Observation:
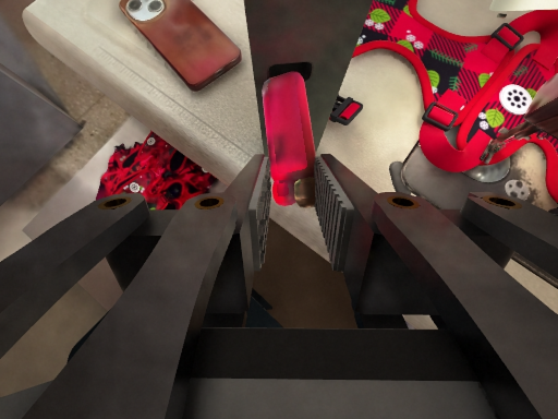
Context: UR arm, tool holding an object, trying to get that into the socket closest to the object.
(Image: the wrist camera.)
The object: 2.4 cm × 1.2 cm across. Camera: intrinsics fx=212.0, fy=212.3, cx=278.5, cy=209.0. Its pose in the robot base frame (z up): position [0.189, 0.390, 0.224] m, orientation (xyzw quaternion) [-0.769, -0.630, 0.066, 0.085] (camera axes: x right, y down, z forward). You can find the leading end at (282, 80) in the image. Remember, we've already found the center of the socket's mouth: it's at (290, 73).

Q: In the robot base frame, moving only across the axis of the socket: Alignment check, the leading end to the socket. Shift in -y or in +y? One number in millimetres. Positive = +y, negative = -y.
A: +5.2

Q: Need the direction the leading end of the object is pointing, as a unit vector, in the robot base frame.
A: [-1.00, 0.09, 0.01]

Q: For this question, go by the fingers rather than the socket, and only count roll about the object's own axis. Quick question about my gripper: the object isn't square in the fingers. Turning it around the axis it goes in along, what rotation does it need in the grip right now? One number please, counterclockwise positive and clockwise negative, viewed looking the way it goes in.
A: -14.0°

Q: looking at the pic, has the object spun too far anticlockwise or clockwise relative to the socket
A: anticlockwise

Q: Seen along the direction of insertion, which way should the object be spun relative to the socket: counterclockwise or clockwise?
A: It should be spun clockwise.

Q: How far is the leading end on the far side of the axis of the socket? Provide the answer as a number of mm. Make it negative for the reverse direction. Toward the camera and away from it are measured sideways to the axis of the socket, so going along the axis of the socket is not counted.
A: -2.3

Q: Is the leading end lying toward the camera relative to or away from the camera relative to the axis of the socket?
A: Toward

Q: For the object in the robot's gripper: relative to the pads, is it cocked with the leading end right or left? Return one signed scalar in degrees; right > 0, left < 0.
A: -6.3

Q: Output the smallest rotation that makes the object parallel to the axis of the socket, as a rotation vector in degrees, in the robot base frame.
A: [0, -1, 0]
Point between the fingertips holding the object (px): (292, 179)
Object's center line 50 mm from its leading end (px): (292, 161)
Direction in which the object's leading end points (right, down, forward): [-0.11, -0.97, 0.20]
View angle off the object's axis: 47.6°
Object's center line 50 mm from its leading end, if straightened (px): (293, 161)
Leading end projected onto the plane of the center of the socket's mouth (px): (281, 72)
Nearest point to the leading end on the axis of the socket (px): (291, 81)
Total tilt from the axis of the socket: 0.8°
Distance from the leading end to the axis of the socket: 5.5 mm
